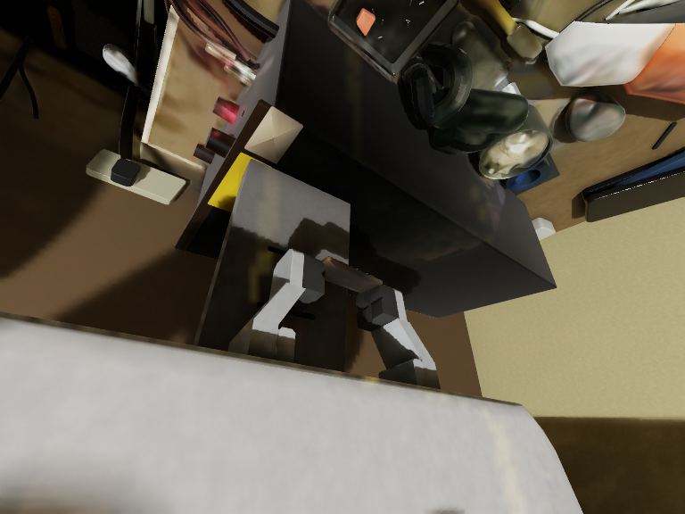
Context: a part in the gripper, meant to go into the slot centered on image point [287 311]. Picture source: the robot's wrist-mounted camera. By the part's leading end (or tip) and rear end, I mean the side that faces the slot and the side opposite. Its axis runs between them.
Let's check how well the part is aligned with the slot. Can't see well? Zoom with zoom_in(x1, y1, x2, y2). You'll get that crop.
zoom_in(230, 220, 400, 390)
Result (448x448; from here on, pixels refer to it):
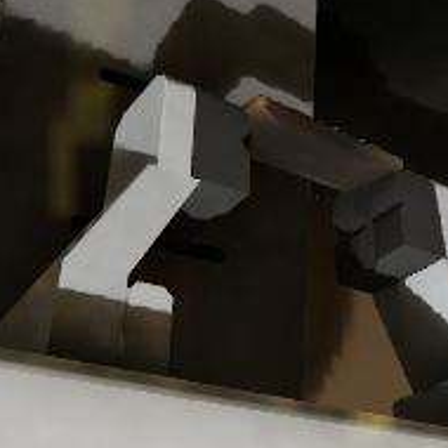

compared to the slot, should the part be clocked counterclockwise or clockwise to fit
counterclockwise

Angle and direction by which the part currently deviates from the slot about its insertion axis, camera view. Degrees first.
2° clockwise

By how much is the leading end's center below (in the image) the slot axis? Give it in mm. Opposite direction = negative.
-7.3

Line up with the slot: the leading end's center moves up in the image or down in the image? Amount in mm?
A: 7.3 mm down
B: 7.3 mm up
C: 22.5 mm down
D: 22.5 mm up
A

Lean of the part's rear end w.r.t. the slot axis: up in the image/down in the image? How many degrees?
1 degree up

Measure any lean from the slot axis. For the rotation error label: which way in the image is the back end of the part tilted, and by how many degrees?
Right, 4°

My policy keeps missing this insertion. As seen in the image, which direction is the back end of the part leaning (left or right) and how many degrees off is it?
Right, 4 degrees

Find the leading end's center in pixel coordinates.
(278, 165)

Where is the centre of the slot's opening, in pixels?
(150, 240)

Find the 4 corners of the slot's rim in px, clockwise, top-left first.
(71, 213), (224, 249), (222, 264), (68, 229)

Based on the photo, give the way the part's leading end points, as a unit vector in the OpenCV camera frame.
[-0.60, 0.39, 0.69]

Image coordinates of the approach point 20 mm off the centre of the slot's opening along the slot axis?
(196, 210)

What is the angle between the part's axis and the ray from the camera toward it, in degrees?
42

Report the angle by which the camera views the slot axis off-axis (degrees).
27

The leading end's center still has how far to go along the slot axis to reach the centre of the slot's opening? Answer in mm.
30.4 mm

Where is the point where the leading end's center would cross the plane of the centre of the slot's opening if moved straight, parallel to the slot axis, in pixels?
(200, 213)
